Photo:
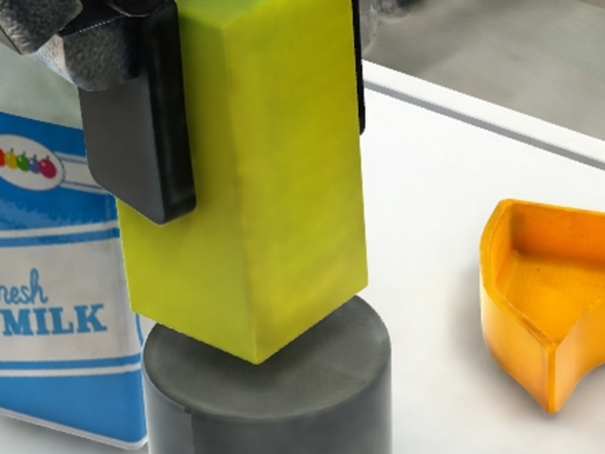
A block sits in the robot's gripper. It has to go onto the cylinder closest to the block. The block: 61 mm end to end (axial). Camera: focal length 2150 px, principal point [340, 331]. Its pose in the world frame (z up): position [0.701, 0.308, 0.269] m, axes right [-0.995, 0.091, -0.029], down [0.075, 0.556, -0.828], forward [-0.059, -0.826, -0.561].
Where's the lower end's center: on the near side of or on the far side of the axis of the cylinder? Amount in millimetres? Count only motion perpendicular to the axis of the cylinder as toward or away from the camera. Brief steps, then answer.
Lower end at [250, 299], cylinder at [264, 345]
Gap along the axis ≈ 7.6 mm
Pushed straight on, it lands at [252, 336]
Its miss has a component of 10.1 px to the far side
Scale that way ≈ 3.28 px/mm
Offset = 10.1 / 3.28 = 3.1 mm
So: Far side, 3.1 mm
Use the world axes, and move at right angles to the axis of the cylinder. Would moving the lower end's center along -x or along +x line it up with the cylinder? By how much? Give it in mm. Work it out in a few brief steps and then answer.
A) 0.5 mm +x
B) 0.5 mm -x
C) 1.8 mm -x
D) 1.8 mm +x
Move right ≈ 1.9 mm, along [-1.00, 0.03, 0.00]
Move to the far side ≈ -3.1 mm, along [-0.03, -1.00, 0.00]
x: 1.9 × -1.0 + -3.1 × -0.03 = -1.8 mm
So: C
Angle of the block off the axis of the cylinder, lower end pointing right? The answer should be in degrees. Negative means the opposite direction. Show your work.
Lower end at [250, 299]
50 mm back along its center line: [224, 32]
If it were straight, that would be at [233, 33]
The difference has a component of 9.3 px left
At about 6.36 px/mm, that's 9.3 / 6.36 = 1.5 mm
Its top leans asin(1.5 / 50) = 2° that way, so its lower end points right
So: 2
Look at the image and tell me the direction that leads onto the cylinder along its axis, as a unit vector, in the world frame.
[0.00, 0.00, -1.00]
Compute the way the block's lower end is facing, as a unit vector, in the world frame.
[-0.03, 0.01, -1.00]
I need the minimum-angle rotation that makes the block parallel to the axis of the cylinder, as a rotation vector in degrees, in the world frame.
[-1, -2, 0]
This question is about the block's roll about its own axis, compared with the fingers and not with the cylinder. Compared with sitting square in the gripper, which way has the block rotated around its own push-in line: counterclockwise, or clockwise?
It has rotated counterclockwise, by 11 degrees.
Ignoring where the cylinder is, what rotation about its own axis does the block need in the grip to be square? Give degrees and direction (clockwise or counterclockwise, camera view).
11° clockwise
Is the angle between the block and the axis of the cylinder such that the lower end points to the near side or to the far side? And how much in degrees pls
Near side, 1 deg
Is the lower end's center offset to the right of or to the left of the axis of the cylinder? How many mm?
Left, 1.9 mm
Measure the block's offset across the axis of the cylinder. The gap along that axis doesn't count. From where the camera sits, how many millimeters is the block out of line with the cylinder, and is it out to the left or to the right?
1.9 mm, to the left
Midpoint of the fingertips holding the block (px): [235, 164]
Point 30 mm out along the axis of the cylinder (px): [255, 194]
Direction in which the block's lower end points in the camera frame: [0.06, 0.83, 0.55]
